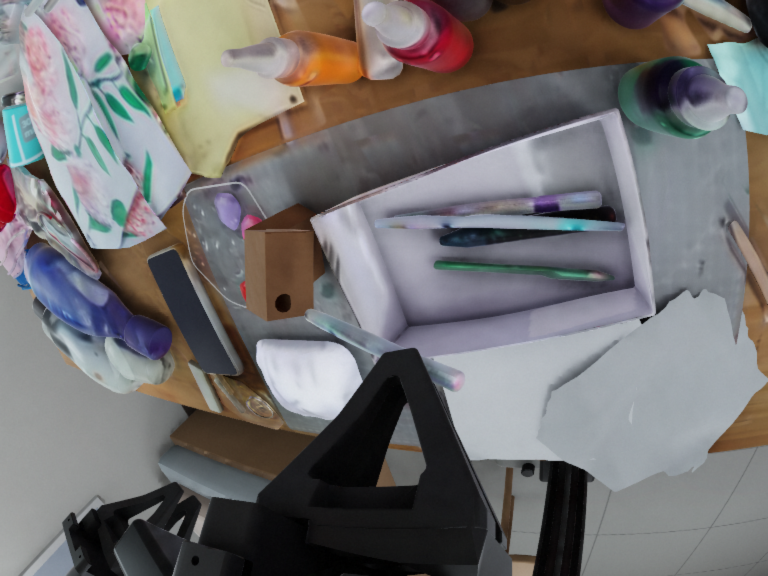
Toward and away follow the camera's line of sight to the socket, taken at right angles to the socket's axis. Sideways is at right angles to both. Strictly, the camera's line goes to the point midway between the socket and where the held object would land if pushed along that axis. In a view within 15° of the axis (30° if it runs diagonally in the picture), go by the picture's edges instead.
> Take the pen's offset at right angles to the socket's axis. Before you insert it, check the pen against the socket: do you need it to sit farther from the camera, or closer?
Closer
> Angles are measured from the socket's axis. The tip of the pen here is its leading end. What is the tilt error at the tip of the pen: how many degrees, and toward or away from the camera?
5.3° toward the camera
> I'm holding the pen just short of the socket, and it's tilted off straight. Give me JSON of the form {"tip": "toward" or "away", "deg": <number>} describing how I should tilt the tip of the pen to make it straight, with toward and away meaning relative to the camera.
{"tip": "away", "deg": 5.3}
